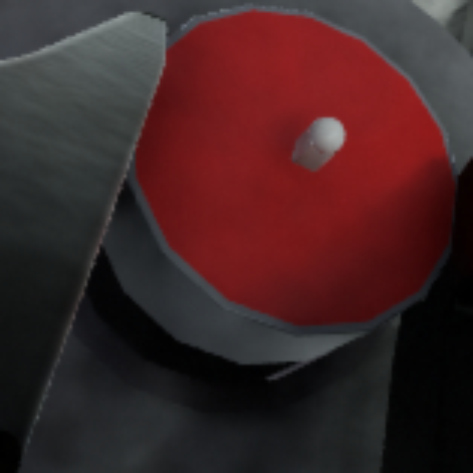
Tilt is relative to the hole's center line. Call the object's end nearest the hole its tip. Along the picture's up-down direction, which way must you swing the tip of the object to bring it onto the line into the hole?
Upward
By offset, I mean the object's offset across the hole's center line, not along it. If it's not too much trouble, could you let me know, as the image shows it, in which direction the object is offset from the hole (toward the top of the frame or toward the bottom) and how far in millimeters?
Toward the top of the frame, 0.9 mm
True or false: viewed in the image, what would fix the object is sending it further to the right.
False
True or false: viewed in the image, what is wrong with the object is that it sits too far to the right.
True
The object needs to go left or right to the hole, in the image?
Left
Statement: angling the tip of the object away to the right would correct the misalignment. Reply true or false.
true
